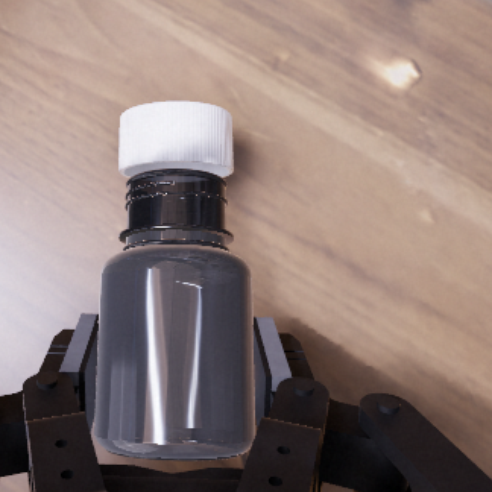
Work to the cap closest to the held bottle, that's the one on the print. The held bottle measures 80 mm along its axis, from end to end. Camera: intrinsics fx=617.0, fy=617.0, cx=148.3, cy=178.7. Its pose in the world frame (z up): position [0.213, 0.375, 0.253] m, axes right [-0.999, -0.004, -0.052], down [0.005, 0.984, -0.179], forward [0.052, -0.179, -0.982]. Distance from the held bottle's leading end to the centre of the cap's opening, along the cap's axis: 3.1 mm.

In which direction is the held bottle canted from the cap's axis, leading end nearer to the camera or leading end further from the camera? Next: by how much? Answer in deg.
further, 6 deg
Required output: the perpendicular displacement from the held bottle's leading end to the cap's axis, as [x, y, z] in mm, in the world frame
[0.1, 0.0, 1.5]
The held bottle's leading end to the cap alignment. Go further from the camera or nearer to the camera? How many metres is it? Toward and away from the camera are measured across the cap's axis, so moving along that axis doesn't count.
Unclear from this view: probably between 0.0040 m nearer and 0.0070 m further. I'd look again from closer, or from another side.
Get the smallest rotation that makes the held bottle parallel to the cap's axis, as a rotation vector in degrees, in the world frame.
[-6, 0, 0]
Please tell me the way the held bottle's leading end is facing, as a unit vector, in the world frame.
[-0.01, -0.99, -0.12]
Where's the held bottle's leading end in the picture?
[176, 182]
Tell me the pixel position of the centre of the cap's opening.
[175, 172]
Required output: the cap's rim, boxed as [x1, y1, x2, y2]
[124, 161, 228, 181]
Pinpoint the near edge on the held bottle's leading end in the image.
[176, 166]
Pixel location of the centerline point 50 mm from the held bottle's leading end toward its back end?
[175, 342]
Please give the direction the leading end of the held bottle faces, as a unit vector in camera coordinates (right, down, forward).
[0.02, -0.96, 0.29]
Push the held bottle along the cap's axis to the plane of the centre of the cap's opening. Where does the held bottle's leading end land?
[176, 173]
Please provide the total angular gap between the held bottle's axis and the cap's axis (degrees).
6 deg
